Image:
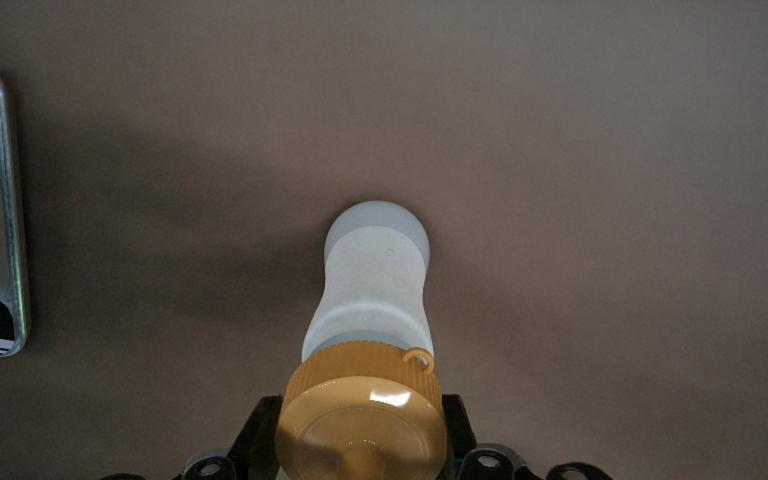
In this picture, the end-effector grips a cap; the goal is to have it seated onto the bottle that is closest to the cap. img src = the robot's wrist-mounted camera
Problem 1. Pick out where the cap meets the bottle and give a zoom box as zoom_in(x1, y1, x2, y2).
zoom_in(200, 170, 510, 480)
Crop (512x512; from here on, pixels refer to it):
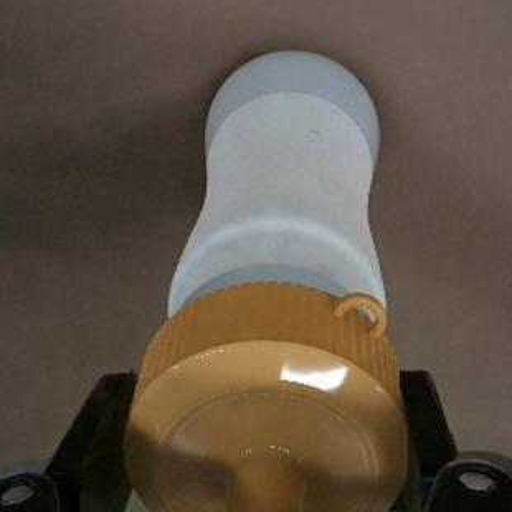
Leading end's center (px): (271, 389)
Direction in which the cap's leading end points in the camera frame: [0.00, -0.38, 0.93]
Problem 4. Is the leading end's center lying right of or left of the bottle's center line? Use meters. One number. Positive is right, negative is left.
+0.0001
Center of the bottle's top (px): (276, 324)
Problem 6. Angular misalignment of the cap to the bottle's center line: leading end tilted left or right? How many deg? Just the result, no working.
Left, 1.2°
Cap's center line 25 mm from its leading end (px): (265, 492)
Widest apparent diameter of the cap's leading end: 260 px
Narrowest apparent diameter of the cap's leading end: 204 px
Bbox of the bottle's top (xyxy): [170, 228, 382, 411]
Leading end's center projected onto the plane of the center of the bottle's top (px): (276, 323)
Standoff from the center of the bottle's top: 0.0233 m
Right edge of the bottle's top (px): (382, 333)
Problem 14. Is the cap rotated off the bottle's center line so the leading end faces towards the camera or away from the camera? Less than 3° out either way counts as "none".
Towards
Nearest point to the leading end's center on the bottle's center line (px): (270, 389)
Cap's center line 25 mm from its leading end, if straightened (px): (262, 485)
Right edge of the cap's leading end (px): (399, 398)
